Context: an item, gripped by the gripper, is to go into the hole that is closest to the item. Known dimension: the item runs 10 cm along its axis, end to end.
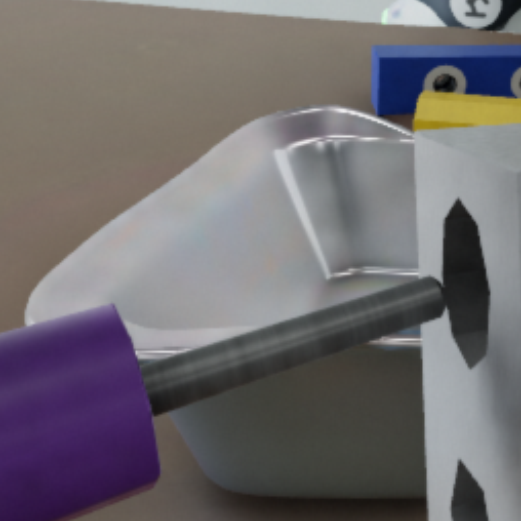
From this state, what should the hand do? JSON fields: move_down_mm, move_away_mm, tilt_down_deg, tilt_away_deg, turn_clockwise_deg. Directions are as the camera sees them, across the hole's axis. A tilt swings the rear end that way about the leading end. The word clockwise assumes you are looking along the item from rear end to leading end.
{"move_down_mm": -1.0, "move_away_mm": -0.5, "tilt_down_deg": -9, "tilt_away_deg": 7, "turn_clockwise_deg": 0}
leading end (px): (439, 294)
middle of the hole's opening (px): (464, 283)
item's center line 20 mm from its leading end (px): (286, 345)
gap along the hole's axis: 3 mm
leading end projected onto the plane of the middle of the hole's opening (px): (464, 290)
